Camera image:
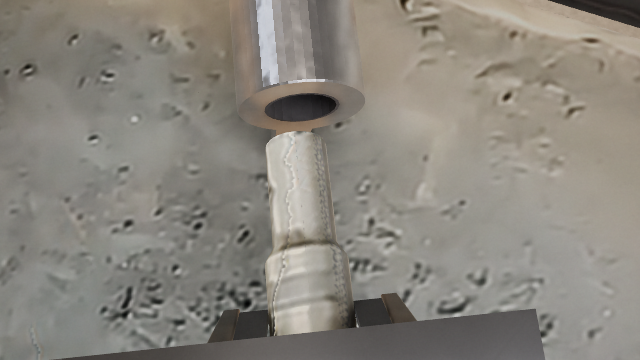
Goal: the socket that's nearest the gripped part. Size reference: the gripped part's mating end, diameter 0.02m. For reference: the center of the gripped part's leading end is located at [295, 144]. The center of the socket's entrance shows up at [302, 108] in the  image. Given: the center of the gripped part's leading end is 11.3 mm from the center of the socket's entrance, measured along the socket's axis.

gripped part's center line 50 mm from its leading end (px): [311, 311]
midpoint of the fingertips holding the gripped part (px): [314, 341]
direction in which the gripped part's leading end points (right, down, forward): [-0.10, -0.91, 0.39]
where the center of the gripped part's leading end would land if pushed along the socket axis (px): [292, 109]

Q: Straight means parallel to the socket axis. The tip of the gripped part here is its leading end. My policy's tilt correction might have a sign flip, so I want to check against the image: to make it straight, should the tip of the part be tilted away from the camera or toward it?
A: The tip should be tilted toward the camera.

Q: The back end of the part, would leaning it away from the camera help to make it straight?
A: Yes
